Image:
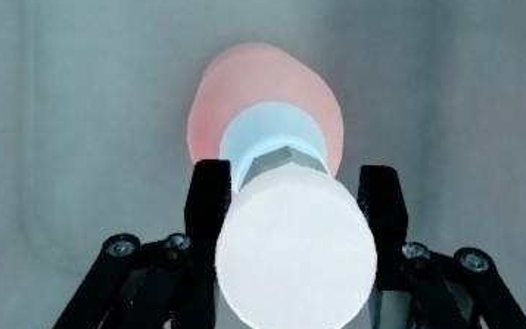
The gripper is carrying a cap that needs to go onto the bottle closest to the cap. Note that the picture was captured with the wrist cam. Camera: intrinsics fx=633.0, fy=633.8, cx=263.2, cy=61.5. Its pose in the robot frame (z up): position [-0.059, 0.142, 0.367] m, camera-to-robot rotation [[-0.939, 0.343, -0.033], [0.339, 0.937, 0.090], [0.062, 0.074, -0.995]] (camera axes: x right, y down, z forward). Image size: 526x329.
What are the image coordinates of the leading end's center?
[294, 237]
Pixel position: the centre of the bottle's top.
[290, 205]
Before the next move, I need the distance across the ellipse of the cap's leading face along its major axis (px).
144 px
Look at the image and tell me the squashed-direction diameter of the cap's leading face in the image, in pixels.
142 px
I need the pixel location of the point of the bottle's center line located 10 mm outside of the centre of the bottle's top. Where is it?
[294, 218]
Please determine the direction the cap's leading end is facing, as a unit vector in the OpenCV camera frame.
[0.03, 0.01, 1.00]
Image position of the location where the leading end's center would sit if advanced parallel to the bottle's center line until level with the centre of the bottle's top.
[283, 204]
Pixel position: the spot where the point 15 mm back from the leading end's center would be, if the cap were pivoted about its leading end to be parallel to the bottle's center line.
[303, 266]
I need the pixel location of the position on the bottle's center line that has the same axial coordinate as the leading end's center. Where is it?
[301, 239]
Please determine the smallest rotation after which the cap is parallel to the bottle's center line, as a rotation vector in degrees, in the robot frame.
[-6, -3, 0]
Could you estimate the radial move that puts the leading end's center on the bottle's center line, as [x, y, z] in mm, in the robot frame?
[-1.3, 1.0, 0.0]
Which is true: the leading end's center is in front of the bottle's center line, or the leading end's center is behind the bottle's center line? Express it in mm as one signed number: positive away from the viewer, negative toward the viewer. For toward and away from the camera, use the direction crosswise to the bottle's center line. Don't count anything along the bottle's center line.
-1
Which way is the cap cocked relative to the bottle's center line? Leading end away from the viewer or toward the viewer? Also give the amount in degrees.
away, 6°
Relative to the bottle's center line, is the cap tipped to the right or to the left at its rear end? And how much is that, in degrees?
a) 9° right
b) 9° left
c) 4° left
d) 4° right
c
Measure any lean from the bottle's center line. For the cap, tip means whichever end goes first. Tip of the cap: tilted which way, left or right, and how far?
4° to the right
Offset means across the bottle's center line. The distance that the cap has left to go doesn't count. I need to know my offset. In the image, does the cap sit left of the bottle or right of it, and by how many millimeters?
Left of it, 1 mm
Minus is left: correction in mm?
1 mm
